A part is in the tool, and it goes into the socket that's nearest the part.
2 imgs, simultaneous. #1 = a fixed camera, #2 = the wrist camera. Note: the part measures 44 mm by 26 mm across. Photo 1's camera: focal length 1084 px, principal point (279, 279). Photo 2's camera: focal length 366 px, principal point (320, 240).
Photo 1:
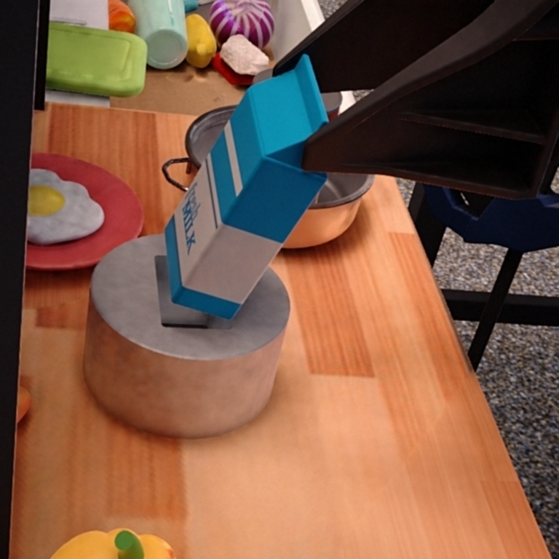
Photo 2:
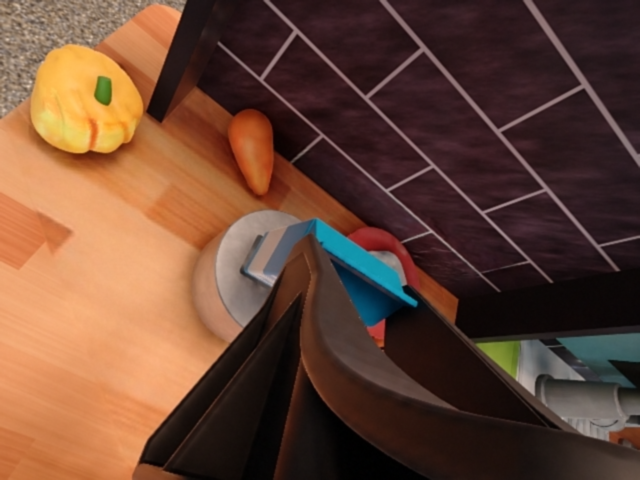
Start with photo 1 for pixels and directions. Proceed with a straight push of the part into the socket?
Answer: No. Tilt the part's back end 18 degrees left, pivoting on its leading end. Then guide it straight in.
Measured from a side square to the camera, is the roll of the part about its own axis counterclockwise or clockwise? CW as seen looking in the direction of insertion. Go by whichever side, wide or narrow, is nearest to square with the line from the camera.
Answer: Counterclockwise
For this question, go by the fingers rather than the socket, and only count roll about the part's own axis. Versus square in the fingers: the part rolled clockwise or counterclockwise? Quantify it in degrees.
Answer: 5 degrees clockwise
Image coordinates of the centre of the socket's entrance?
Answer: (192, 291)
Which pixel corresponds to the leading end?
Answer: (196, 274)
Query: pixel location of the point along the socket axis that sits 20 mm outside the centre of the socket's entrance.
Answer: (199, 250)
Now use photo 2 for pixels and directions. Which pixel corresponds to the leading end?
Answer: (286, 269)
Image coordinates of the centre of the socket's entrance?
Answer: (280, 272)
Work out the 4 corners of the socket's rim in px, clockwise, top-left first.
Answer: (258, 233), (316, 272), (302, 311), (238, 272)
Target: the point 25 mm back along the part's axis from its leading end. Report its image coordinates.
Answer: (302, 270)
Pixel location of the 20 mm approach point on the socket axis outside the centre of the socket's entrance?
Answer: (298, 264)
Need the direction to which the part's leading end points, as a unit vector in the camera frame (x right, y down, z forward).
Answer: [-0.39, 0.05, 0.92]
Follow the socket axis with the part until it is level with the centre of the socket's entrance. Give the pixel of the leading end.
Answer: (279, 272)
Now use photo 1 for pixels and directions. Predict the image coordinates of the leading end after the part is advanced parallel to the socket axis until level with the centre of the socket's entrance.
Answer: (193, 291)
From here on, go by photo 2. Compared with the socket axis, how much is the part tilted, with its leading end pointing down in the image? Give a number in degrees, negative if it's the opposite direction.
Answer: -8
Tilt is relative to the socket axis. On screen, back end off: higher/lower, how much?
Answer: Lower, 8°
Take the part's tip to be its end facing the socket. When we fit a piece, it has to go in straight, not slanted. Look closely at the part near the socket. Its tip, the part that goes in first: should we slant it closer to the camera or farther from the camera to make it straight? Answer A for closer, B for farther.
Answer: A
